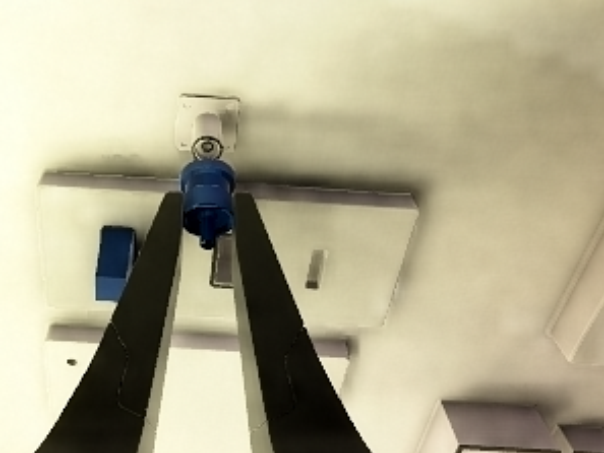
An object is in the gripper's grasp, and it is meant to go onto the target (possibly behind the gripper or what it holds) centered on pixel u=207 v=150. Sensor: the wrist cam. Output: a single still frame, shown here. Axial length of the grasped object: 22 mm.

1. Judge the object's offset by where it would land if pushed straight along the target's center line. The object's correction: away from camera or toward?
Toward the camera.
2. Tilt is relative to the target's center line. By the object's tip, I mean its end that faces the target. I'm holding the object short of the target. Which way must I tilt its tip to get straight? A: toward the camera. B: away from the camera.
B
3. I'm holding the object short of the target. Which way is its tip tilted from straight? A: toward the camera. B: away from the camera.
A
